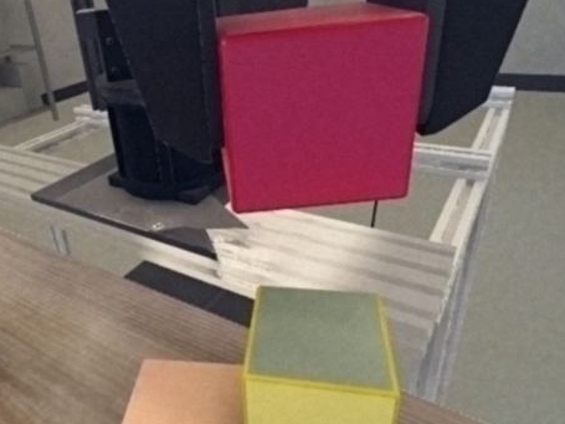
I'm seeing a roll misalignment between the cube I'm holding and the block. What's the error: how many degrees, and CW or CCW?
14° CCW
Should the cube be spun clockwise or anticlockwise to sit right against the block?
clockwise
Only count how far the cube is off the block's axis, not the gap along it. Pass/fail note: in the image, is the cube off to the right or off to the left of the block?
Off to the left
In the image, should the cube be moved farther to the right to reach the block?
Yes
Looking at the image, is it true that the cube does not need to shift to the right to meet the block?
No
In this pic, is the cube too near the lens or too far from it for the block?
Too far
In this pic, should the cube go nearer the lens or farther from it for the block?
Nearer
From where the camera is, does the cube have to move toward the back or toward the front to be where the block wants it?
front
